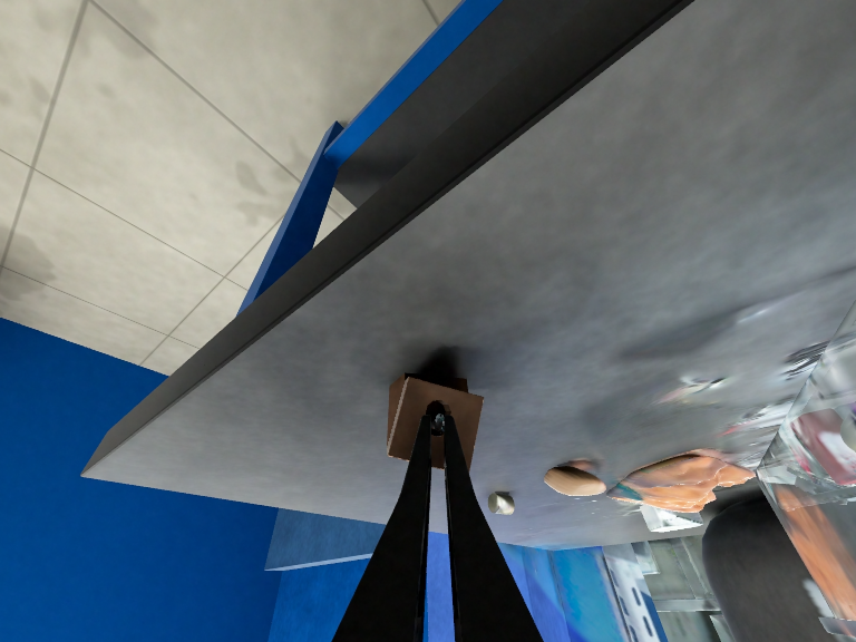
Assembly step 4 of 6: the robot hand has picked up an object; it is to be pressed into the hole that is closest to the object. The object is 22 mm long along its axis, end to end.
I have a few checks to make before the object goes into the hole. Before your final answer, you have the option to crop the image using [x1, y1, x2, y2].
[380, 350, 500, 470]
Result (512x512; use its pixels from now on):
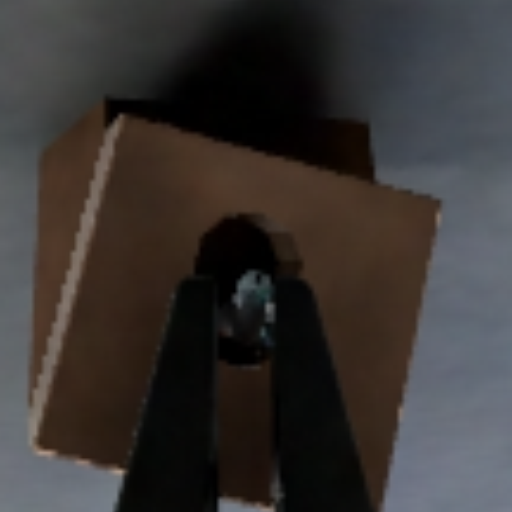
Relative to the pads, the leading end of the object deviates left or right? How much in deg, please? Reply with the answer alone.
3° left
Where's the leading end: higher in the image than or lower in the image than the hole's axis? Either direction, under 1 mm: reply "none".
Lower
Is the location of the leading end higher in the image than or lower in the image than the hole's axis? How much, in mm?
6.3 mm lower
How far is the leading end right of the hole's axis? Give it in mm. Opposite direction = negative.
-1.6
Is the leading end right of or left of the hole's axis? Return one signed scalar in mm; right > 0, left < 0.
-1.6
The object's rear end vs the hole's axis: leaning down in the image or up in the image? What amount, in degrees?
13° up
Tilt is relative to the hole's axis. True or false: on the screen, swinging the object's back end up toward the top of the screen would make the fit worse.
True
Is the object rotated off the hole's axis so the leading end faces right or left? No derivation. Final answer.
Right
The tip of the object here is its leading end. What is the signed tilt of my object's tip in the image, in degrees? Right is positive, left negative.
7°
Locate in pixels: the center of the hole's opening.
(248, 266)
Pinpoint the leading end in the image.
(244, 334)
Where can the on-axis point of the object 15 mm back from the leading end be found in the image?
(251, 305)
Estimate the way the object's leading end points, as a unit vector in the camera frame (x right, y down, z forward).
[-0.02, 0.47, 0.88]
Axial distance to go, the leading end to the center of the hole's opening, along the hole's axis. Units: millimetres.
Can't tell exactly from nearly end-on: probably 0 to 15 mm. A look from the side would help.
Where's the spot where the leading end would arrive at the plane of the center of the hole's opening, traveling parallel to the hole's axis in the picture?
(233, 330)
